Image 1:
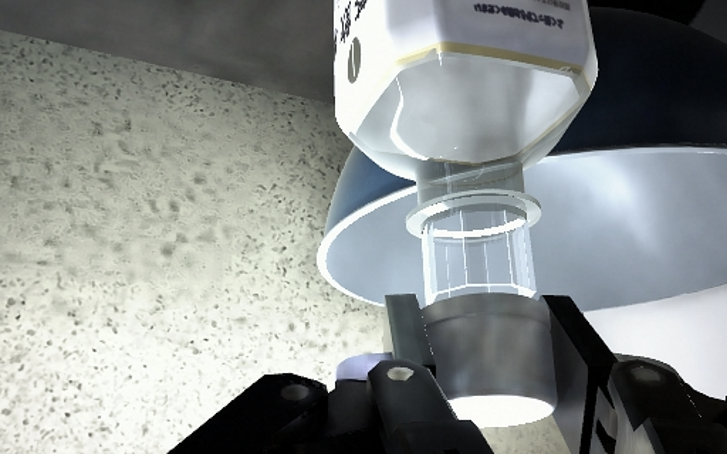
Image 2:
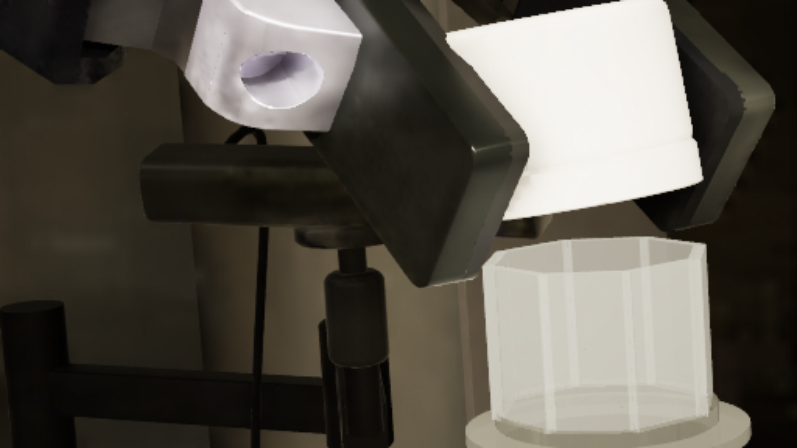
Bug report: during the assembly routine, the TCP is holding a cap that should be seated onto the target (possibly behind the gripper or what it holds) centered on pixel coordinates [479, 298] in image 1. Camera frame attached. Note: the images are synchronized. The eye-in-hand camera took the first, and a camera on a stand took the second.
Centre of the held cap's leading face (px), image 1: (479, 319)
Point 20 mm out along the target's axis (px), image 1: (486, 384)
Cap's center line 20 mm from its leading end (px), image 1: (487, 405)
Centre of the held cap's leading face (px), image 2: (566, 204)
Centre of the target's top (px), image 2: (594, 254)
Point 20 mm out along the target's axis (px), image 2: (585, 80)
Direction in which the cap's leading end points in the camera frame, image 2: [0.17, 0.98, 0.04]
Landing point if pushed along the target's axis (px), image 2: (569, 253)
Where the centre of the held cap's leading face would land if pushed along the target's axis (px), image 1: (477, 295)

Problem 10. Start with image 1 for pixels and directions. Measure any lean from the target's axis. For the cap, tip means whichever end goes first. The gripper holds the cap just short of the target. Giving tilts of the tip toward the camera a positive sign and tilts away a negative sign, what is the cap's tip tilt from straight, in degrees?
-8.7°

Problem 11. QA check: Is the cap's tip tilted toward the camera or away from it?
The tip is tilted 8.7° away from the camera.
